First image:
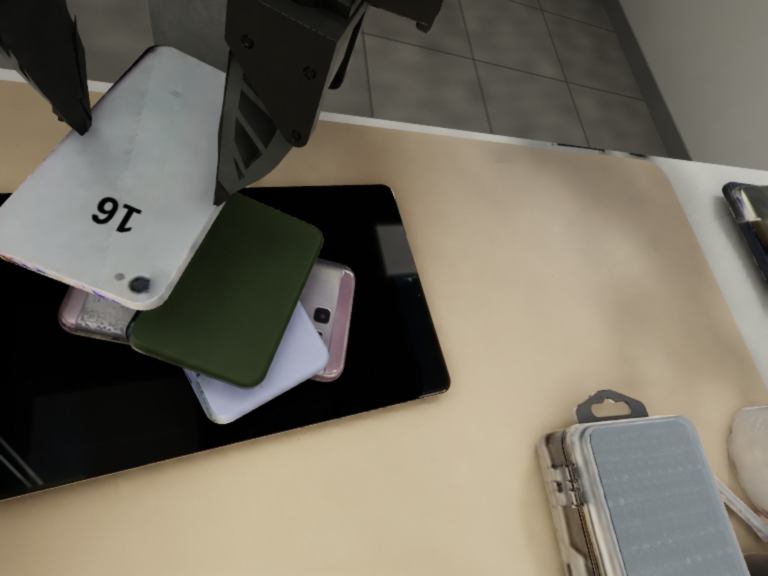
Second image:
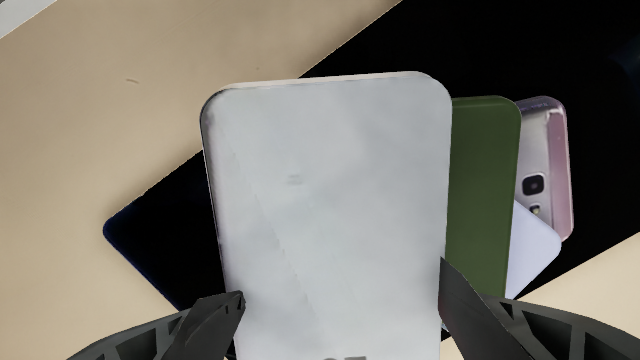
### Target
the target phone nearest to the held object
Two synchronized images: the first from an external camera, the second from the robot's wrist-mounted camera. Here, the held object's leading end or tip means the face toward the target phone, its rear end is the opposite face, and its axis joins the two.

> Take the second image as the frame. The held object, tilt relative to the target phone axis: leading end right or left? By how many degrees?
0°
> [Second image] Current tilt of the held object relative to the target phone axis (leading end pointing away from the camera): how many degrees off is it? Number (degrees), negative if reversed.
-1
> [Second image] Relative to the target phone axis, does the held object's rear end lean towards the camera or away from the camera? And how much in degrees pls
1° away
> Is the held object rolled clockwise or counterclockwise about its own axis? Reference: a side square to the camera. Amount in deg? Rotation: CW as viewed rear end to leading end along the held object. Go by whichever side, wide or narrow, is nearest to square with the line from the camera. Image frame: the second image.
1° clockwise
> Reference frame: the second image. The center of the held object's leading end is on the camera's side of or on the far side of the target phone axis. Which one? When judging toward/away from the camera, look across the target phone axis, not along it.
camera's side
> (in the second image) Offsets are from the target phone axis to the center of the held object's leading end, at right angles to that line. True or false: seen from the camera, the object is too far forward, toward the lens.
True
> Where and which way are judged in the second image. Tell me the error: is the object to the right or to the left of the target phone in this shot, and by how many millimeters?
To the left, 35 millimeters
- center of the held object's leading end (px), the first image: (156, 169)
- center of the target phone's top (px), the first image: (236, 277)
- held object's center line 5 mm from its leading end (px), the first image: (154, 162)
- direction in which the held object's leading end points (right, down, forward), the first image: [-0.32, 0.37, 0.87]
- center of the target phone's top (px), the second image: (430, 226)
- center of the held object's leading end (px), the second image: (333, 275)
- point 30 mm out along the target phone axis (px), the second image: (452, 266)
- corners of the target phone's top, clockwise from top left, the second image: (342, 111), (525, 98), (504, 322), (353, 331)
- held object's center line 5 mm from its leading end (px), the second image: (334, 285)
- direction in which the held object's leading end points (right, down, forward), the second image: [-0.02, -0.37, 0.93]
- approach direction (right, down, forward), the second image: [-0.01, -0.35, 0.94]
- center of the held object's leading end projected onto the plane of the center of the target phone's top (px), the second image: (329, 207)
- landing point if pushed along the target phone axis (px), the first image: (169, 229)
